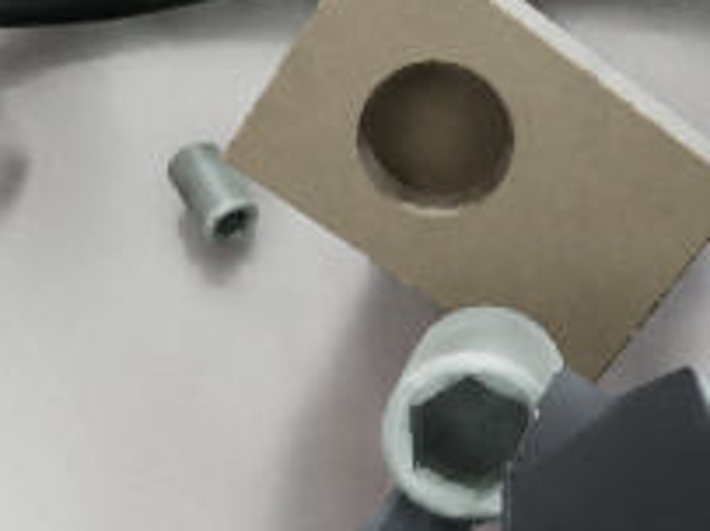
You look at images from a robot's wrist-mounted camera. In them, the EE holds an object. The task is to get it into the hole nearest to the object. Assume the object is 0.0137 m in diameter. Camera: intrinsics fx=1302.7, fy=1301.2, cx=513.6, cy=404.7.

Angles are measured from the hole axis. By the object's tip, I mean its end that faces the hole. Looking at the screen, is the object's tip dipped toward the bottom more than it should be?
Yes

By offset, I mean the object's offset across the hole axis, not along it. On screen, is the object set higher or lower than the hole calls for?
lower

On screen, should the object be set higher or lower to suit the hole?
higher

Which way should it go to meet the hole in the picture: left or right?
Left

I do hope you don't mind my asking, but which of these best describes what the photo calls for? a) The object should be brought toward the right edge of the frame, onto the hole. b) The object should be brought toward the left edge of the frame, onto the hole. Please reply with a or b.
b

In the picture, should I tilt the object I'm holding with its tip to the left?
Yes

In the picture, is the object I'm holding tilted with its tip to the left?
No
